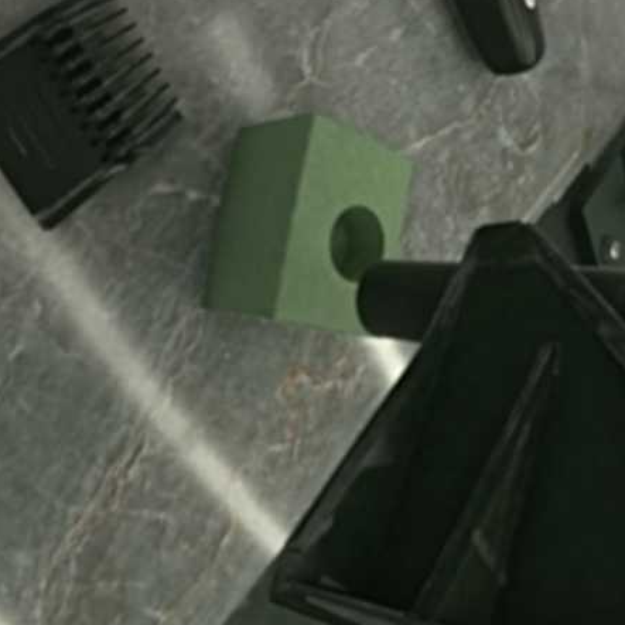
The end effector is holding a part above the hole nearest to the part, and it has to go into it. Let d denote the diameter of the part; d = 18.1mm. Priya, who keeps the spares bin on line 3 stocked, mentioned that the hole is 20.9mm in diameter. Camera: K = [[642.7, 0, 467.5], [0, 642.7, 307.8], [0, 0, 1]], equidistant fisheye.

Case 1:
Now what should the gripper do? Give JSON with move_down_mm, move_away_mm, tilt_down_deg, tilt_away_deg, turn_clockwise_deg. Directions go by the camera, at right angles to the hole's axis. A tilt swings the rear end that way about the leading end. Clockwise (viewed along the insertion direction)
{"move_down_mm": -13.0, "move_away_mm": 12.1, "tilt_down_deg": 1, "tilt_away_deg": -1, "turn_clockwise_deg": 0}
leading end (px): [380, 298]
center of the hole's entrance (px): [358, 244]
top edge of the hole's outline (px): [360, 204]
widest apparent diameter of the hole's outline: 79 px
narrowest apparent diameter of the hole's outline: 56 px
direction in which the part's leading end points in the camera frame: [-0.82, -0.07, 0.56]
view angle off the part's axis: 48°
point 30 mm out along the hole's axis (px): [447, 246]
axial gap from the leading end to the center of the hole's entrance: 20.9 mm
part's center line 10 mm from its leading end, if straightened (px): [413, 301]
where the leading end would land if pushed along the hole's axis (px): [321, 292]
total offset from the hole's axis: 17.8 mm
